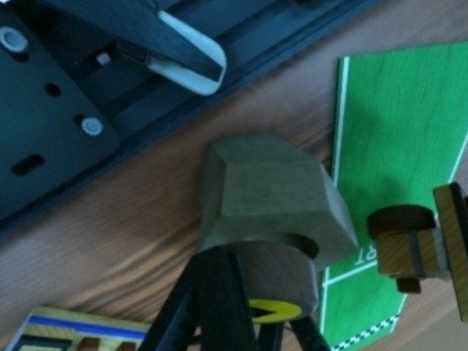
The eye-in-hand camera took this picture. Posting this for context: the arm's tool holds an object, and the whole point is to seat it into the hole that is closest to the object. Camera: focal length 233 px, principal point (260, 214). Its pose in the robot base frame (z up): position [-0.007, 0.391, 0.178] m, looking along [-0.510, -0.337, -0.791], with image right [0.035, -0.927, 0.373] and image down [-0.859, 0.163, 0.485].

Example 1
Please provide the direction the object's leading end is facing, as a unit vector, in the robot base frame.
[0.41, -0.32, -0.85]
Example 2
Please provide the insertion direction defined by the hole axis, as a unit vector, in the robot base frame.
[0.41, -0.32, -0.85]
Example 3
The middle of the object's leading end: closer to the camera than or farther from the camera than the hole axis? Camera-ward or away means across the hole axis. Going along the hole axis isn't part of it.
closer
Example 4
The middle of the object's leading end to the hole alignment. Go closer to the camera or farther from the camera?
farther
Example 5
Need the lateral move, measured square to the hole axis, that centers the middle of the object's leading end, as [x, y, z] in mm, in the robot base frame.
[-30.0, -17.8, -7.7]
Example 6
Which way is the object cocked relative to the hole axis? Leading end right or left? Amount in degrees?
0°
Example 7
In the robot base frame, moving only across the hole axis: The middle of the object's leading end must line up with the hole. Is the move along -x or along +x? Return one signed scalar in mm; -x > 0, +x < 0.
30.0
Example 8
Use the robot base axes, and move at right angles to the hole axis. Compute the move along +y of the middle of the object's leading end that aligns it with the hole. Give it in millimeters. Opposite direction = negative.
-17.8
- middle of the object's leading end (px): (254, 265)
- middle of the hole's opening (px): (276, 253)
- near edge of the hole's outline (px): (277, 231)
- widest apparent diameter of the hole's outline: 86 px
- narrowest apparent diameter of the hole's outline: 38 px
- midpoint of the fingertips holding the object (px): (251, 273)
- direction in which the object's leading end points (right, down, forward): [-0.01, -0.82, 0.58]
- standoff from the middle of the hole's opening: 21.8 mm
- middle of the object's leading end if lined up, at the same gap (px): (277, 288)
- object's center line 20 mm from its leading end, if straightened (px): (253, 312)
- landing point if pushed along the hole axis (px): (254, 224)
